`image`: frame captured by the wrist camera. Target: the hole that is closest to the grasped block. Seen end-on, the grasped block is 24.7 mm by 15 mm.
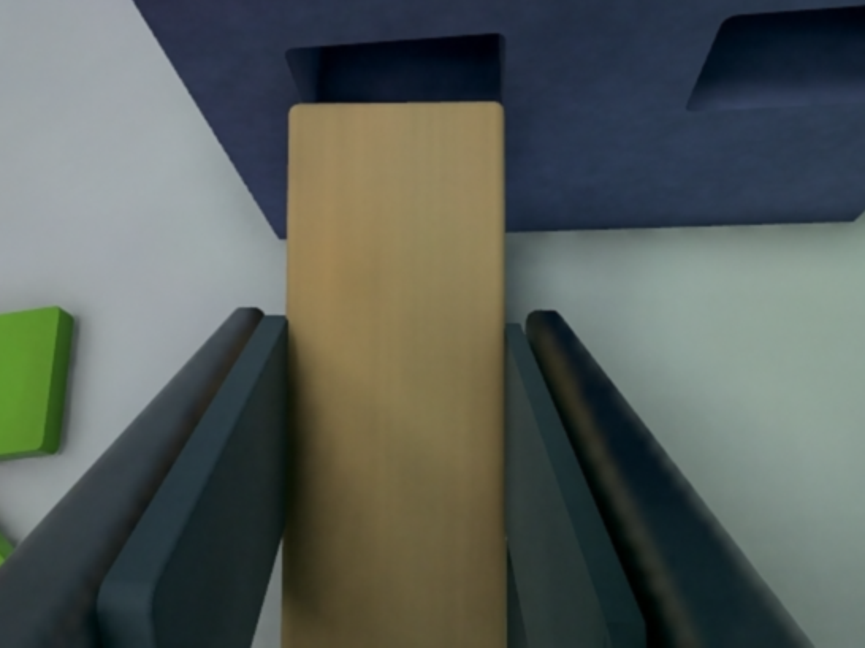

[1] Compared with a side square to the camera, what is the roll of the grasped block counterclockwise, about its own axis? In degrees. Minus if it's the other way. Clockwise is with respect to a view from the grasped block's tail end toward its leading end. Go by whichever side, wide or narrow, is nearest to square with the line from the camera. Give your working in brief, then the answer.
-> Across its leading end, its midline runs from x=298, y=120 to x=497, y=118
Square to the camera, that would run from x=298, y=119 to x=497, y=118
So it's rolled about 2° counterclockwise
Answer: 2

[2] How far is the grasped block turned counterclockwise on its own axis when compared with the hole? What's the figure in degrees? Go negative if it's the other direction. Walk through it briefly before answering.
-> Across its leading end, its midline runs from x=298, y=120 to x=497, y=118
Matched to the hole, that would run from x=300, y=122 to x=498, y=115
So it's rolled about 5° clockwise
Answer: -5

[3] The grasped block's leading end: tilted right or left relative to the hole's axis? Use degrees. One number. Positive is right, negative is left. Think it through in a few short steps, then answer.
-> Leading end at x=397, y=119
50 mm back along its center line: x=395, y=531
If it were straight, that would be at x=381, y=559
The difference has a component of 13.7 px right
At about 9.44 px/mm, that's 13.7 / 9.44 = 1.5 mm
Its tail end leans asin(1.5 / 50) = 2° that way, so its leading end points left
Answer: -2

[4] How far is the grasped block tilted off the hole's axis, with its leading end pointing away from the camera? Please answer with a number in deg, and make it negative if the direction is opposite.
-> -21

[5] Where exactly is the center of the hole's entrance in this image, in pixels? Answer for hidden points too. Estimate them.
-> x=399, y=88

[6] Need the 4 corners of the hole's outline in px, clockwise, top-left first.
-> x=282, y=49, x=506, y=32, x=502, y=122, x=314, y=132

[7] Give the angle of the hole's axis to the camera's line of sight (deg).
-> 50

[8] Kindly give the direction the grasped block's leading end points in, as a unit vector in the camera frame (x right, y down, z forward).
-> [0.01, -1.00, 0.06]

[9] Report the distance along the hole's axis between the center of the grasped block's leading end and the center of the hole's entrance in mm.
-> 4.7 mm

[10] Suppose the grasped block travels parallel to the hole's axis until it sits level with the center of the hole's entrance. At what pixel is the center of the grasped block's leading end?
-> x=398, y=89

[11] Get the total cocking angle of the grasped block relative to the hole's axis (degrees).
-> 21
